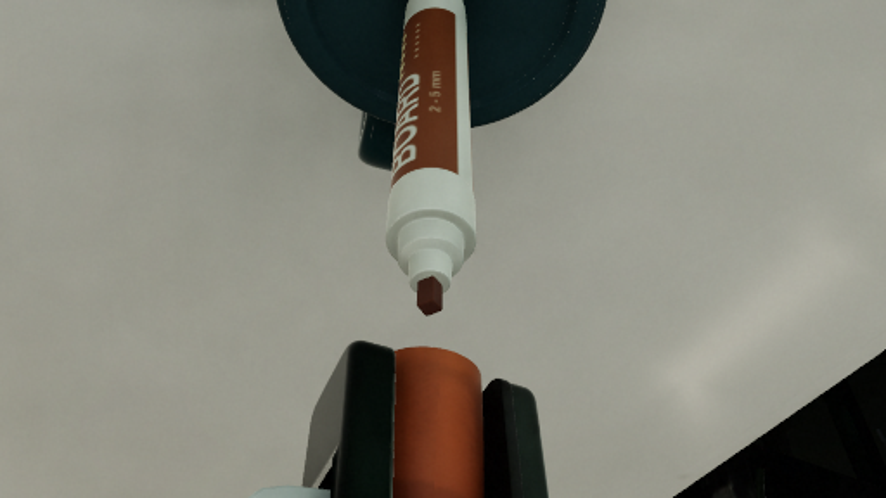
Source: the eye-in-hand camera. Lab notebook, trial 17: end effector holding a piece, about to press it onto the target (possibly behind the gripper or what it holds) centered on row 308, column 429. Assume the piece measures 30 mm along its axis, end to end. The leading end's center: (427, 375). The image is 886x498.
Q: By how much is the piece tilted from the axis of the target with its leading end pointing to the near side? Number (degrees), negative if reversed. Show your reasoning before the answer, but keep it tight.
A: If it were straight, the piece would be seen about 55° from end-on
It's seen about 59° from end-on
Its back end leans 59 - 55 = 4° to the far side, so its leading end points to the near side
Answer: 4
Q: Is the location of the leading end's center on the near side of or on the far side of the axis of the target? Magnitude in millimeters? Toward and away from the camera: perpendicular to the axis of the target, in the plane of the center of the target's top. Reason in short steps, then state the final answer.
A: Leading end at (427, 375), target at (429, 308)
Gap along the axis ≈ 14.5 mm
Pushed straight on, it lands at (428, 308)
Its miss has a component of 0.5 px to the near side
Scale that way ≈ 3.62 px/mm
Offset = 0.5 / 3.62 = 0.1 mm
Answer: 0.1 mm to the near side
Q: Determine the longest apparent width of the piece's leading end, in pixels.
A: 110
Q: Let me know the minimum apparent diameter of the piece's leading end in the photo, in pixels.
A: 57
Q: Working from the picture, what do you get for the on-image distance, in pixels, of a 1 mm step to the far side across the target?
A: 3.6
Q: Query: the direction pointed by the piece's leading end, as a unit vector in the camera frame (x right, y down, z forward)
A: [0.05, -0.76, 0.64]
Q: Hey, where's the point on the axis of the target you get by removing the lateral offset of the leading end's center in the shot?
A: (428, 375)
